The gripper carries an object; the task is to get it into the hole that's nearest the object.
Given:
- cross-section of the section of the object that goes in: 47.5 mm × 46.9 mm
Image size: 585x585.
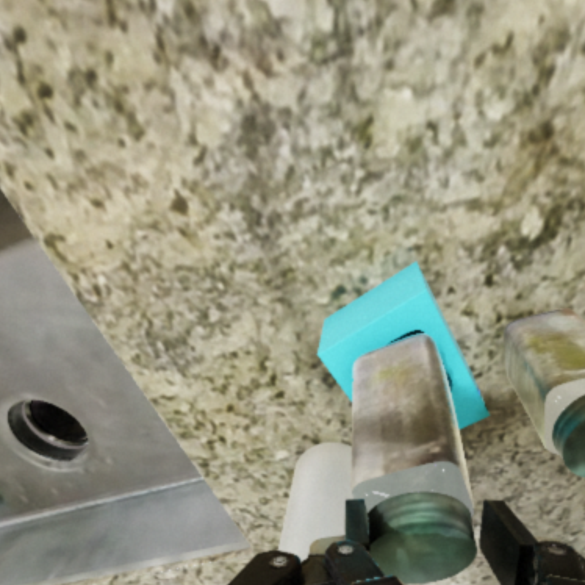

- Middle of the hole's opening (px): (403, 379)
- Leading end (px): (401, 375)
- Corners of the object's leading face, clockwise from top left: (348, 357), (430, 327), (450, 391), (378, 414)
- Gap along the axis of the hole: 5.8 mm
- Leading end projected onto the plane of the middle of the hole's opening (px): (401, 370)
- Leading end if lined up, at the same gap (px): (404, 384)
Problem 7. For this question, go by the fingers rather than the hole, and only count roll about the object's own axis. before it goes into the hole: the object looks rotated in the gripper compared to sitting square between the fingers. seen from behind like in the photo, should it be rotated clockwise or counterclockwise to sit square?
clockwise
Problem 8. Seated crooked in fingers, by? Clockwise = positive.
-24°
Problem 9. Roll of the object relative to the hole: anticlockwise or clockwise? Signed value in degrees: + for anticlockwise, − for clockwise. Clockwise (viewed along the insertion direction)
-9
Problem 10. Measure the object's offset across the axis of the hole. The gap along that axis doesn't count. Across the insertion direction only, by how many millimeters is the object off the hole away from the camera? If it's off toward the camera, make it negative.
-6.2 mm
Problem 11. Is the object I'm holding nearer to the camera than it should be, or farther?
It's nearer than it should be.
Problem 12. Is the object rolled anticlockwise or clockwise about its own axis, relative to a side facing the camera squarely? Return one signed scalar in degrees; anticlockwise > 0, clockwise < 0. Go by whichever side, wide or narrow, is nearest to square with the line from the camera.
11
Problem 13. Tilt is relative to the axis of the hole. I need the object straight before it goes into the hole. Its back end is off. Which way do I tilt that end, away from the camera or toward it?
Toward the camera.
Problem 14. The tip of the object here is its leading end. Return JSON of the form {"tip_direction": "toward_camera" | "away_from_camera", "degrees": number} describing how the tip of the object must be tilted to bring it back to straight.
{"tip_direction": "away_from_camera", "degrees": 9}
